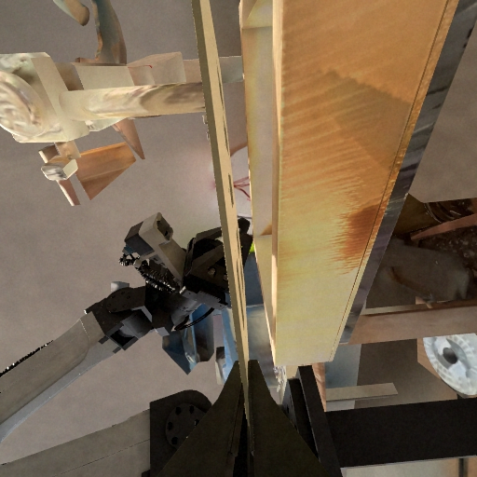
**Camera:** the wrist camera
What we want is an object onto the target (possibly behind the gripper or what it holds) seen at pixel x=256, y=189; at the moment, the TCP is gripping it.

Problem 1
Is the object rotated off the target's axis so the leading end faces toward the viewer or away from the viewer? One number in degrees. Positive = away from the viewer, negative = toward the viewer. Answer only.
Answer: -0.9
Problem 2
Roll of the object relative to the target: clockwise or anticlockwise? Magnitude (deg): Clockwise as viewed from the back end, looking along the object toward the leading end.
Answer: Anticlockwise, 22.8°
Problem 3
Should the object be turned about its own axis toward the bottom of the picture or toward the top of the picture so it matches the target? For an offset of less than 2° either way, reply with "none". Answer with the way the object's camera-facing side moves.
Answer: Down
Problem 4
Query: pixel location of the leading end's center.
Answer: (231, 192)
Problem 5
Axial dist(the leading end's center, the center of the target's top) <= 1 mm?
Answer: No
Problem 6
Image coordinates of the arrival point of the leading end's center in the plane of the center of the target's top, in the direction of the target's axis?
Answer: (257, 189)
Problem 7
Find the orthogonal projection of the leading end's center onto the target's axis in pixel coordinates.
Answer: (231, 192)
